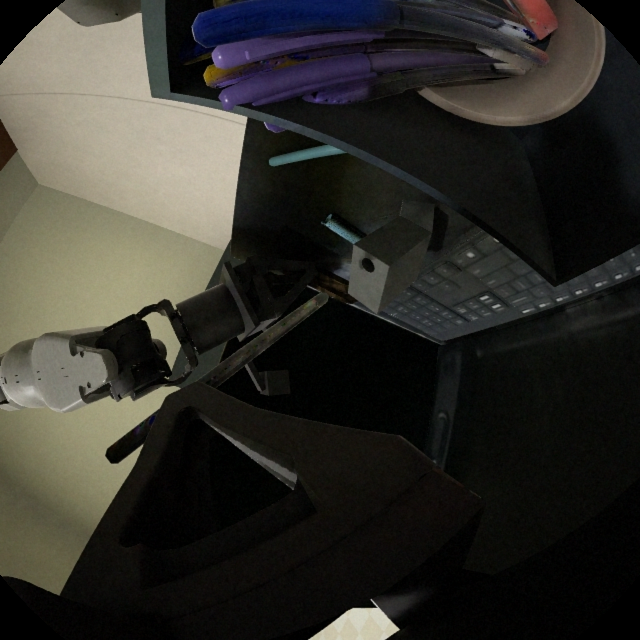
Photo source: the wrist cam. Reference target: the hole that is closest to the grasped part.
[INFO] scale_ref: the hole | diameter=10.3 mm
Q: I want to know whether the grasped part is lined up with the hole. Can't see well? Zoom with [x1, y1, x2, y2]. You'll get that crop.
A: [260, 220, 380, 340]
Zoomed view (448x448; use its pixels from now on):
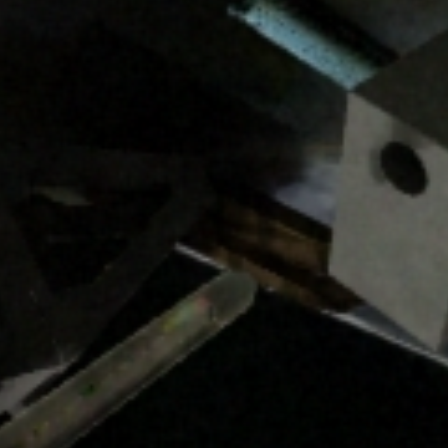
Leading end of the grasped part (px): (243, 284)
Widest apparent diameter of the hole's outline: 61 px
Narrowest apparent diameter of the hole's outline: 39 px
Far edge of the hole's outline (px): (388, 180)
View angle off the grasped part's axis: 38 deg
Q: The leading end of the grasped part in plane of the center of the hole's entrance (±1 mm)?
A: No
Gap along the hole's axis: 3.57 cm
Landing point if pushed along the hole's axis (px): (389, 178)
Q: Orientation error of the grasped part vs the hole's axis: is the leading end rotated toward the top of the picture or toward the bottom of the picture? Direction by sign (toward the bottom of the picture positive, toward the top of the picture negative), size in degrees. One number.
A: 0
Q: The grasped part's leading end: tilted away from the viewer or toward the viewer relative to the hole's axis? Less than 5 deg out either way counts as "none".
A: Away
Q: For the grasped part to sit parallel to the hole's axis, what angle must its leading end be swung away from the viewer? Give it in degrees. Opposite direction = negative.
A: -23
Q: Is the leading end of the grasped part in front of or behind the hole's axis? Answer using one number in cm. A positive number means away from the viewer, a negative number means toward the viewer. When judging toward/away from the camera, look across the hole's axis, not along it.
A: 0.46
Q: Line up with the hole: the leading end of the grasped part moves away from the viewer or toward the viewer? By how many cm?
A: Toward, 0.46 cm
